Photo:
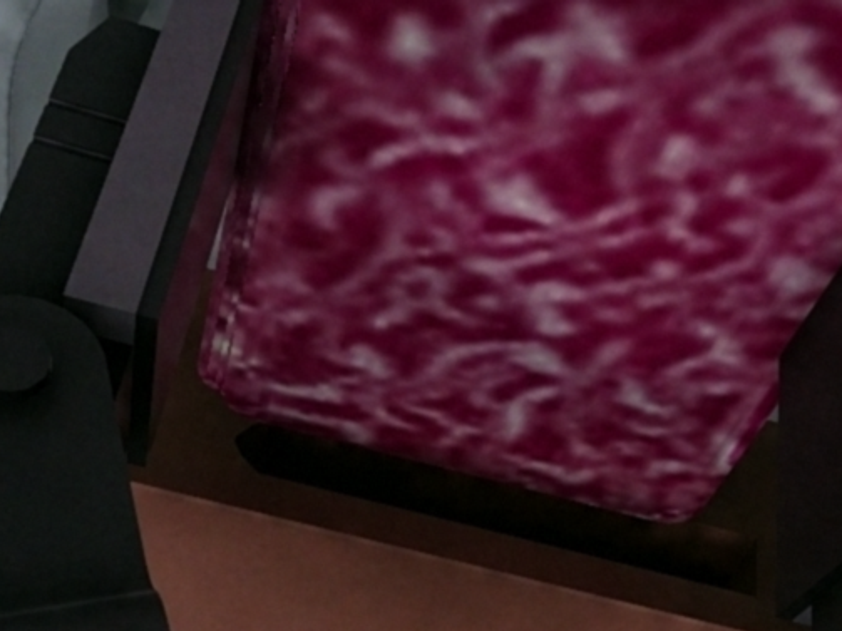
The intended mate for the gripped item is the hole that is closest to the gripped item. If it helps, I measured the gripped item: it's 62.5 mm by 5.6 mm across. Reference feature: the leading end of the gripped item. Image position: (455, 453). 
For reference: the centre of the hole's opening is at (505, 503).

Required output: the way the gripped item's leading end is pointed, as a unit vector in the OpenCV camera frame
[-0.29, 0.58, 0.76]

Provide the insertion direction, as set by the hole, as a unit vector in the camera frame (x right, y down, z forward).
[-0.28, 0.67, 0.69]

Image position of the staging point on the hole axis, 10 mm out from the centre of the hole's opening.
(529, 447)

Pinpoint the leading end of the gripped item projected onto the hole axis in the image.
(517, 475)

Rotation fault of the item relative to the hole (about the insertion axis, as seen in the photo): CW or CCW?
CCW

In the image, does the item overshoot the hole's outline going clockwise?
No.

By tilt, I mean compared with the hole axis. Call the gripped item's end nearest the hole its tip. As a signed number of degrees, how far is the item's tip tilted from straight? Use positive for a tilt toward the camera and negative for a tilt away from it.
-6.3°

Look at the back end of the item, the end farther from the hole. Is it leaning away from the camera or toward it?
Toward it

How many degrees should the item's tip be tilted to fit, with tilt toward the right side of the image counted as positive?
2.2°

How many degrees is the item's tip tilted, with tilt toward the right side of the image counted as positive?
-2.2°

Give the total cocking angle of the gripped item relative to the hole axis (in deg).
6.7°
